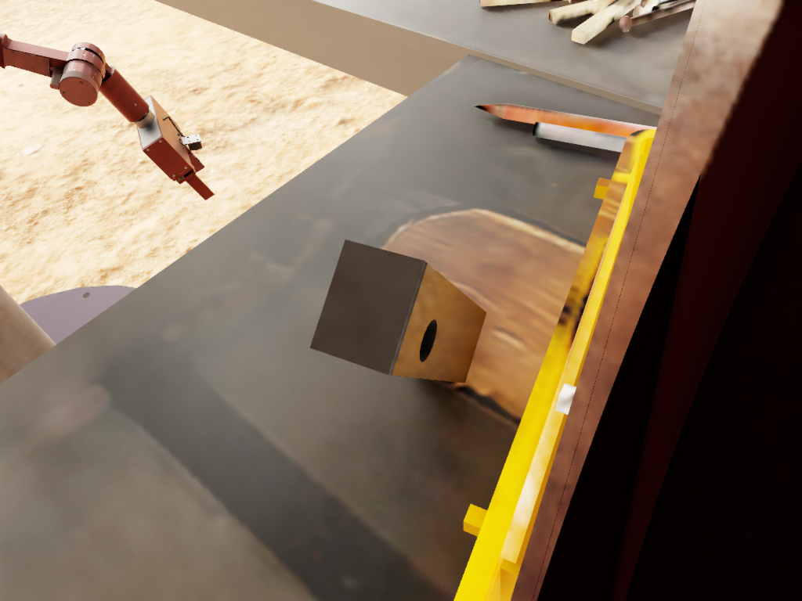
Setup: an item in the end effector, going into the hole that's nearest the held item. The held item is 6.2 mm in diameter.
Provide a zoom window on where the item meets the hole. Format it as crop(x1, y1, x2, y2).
crop(390, 240, 590, 440)
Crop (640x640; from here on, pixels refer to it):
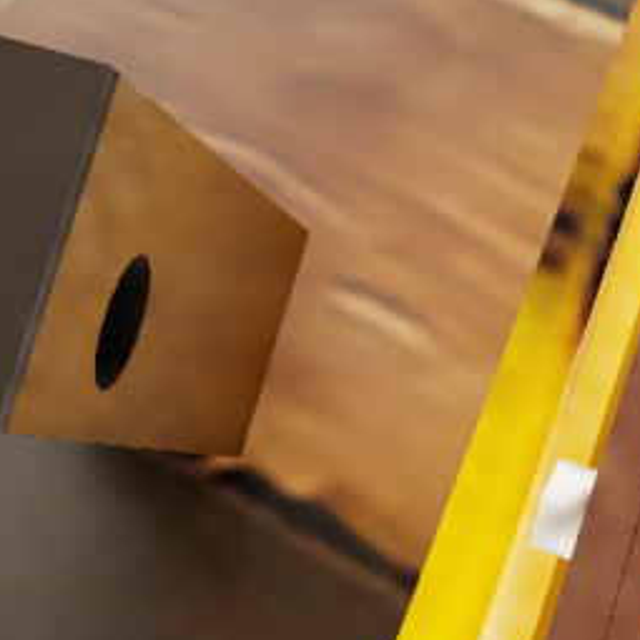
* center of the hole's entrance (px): [123, 322]
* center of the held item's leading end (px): [540, 499]
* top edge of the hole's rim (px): [144, 254]
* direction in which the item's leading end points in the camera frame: [-0.91, -0.31, 0.28]
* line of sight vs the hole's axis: 74°
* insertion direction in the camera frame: [-0.91, -0.27, 0.33]
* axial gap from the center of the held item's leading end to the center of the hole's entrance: 30.3 mm
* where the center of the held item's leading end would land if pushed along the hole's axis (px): [125, 365]

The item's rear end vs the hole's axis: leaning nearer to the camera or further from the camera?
further

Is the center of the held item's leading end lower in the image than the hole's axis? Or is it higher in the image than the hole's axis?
lower

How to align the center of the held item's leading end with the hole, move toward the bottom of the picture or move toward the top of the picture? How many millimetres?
2.9 mm up

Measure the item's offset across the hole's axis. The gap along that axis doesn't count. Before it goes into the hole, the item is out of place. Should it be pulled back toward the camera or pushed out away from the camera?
Pulled back
